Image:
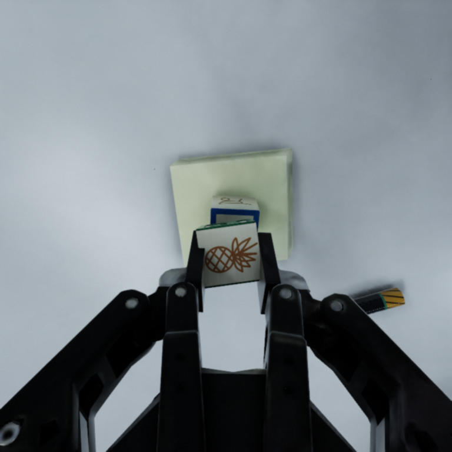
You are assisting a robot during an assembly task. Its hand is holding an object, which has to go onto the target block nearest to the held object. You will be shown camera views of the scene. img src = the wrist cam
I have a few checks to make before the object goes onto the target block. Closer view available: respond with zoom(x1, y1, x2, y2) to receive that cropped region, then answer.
zoom(180, 200, 310, 330)
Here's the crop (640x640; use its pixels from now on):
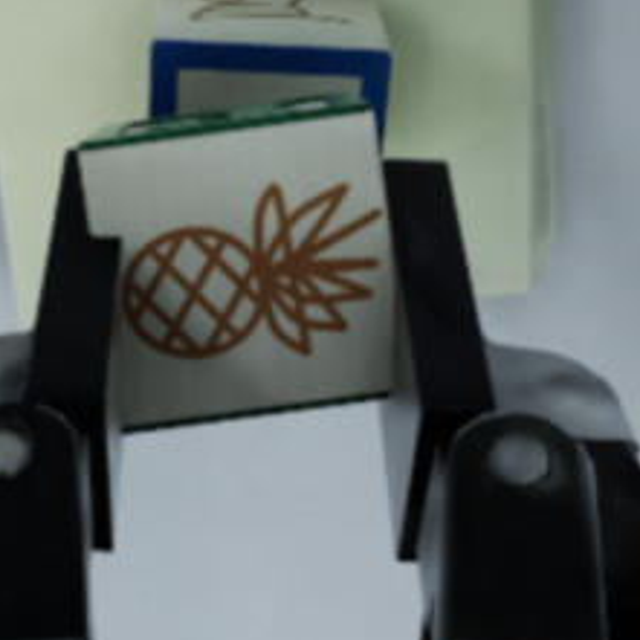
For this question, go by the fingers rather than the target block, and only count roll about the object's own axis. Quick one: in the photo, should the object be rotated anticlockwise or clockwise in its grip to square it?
It should be rotated clockwise in its grip.
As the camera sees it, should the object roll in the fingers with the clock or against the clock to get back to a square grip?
with the clock
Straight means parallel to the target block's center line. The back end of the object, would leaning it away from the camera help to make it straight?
Yes
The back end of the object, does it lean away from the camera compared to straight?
No
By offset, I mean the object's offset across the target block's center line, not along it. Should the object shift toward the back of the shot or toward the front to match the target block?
Toward the front
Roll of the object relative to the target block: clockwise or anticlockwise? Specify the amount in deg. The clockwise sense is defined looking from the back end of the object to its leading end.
11° anticlockwise
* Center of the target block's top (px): (265, 157)
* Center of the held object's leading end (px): (242, 230)
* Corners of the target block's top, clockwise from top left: (149, 39), (393, 49), (372, 268), (144, 259)
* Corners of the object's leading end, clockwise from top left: (102, 125), (348, 91), (381, 334), (138, 368)
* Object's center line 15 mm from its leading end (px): (243, 249)
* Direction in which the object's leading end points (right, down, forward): [0.00, -0.06, 1.00]
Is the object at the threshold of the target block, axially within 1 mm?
No
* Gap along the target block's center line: 10.3 mm
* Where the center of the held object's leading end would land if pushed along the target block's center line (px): (241, 194)
